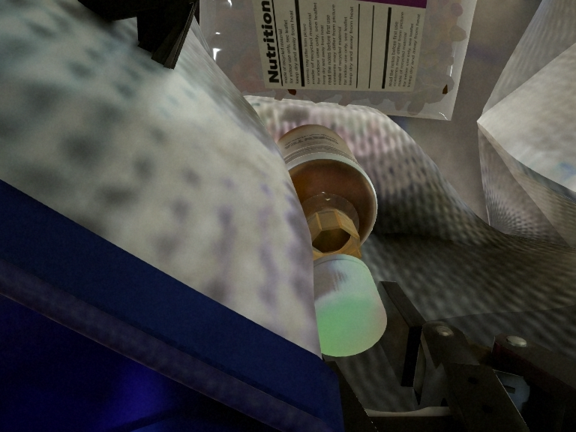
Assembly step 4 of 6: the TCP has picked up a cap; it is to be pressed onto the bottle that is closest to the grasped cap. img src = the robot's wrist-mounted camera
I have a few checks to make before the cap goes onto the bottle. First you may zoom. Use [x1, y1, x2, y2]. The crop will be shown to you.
[220, 200, 410, 390]
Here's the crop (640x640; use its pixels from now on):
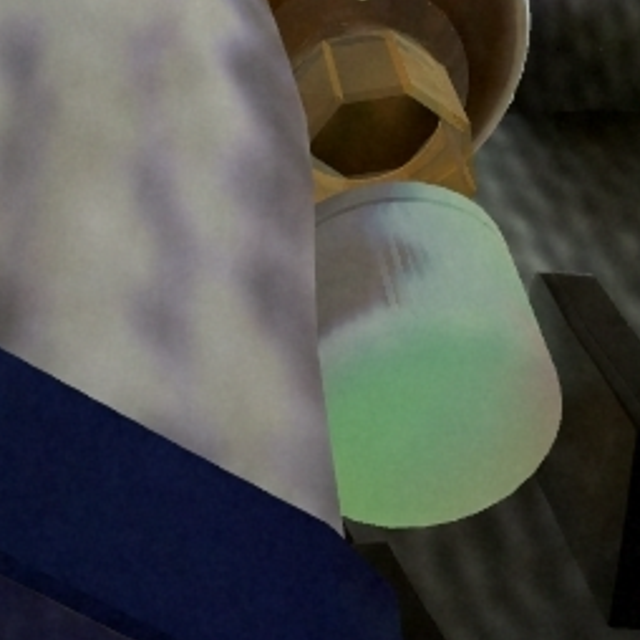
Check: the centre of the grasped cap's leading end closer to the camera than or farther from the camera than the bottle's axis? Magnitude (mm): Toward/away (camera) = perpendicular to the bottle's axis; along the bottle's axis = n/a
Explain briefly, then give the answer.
Leading end at [382, 284], bottle at [383, 172]
Gap along the axis ≈ 23.2 mm
Pushed straight on, it lands at [362, 198]
Its miss has a component of 20.3 px farther from the camera
Scale that way ≈ 6.81 px/mm
Offset = 20.3 / 6.81 = 3.0 mm
Final answer: farther, 3.0 mm
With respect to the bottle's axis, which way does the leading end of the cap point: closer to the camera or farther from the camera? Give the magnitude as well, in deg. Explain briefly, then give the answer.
Leading end at [382, 284]
20 mm back along its center line: [407, 407]
If it were straight, that would be at [404, 377]
The difference has a component of 32.6 px farther from the camera
At about 8.05 px/mm, that's 32.6 / 8.05 = 4.0 mm
Its back end leans asin(4.0 / 20) = 12° that way, so its leading end points closer to the camera
Final answer: closer, 12°
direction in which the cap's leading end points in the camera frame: [-0.04, -0.53, 0.85]
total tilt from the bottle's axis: 12°
